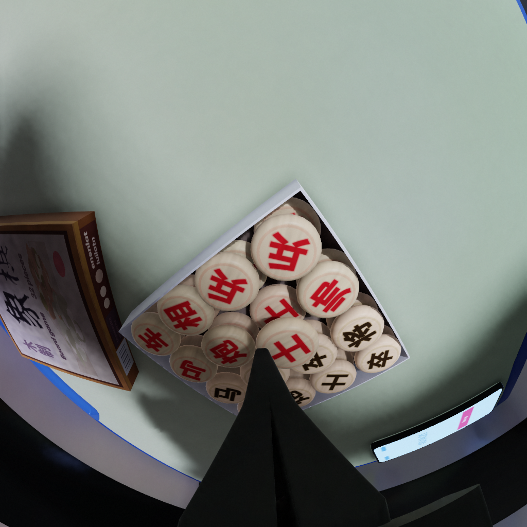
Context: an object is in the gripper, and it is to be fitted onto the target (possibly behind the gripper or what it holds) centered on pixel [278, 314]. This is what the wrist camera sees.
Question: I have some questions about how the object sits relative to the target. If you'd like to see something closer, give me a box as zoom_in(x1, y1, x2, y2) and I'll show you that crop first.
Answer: zoom_in(200, 250, 340, 390)
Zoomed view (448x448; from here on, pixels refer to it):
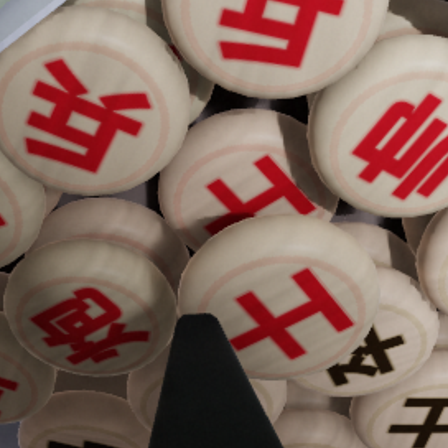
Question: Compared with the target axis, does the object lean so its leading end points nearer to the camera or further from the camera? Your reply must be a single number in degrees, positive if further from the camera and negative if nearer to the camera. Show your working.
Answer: If it were straight, the object would be seen about 44° from end-on
It's seen about 41° from end-on
Its rear end leans 44 - 41 = 3° nearer to the camera, so its leading end points further from the camera
Answer: 3
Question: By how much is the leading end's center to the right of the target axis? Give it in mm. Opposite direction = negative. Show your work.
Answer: Leading end at (277, 281), target at (249, 207)
Gap along the axis ≈ 11.0 mm
Pushed straight on, it lands at (273, 229)
Its miss has a component of 22.1 px to the right
Scale that way ≈ 6.91 px/mm
Offset = 22.1 / 6.91 = 3.2 mm
Answer: 3.2
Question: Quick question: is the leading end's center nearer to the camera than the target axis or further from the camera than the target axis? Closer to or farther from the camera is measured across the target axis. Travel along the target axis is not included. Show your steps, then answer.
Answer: Leading end at (277, 281), target at (249, 207)
Gap along the axis ≈ 11.0 mm
Pushed straight on, it lands at (273, 229)
Its miss has a component of 23.5 px further from the camera
Scale that way ≈ 5.26 px/mm
Offset = 23.5 / 5.26 = 4.5 mm
Answer: further
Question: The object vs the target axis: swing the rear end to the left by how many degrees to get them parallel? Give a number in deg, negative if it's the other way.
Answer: 1
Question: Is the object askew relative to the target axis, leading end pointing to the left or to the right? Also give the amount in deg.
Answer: left, 1 deg
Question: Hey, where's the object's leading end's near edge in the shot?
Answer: (273, 207)
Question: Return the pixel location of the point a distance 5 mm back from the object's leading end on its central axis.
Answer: (279, 305)
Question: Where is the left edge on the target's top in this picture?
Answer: (163, 211)
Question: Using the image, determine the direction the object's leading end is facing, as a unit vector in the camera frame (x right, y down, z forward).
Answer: [0.00, -0.42, 0.91]
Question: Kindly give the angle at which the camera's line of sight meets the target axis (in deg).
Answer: 39 deg
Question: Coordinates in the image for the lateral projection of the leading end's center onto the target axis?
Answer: (252, 258)
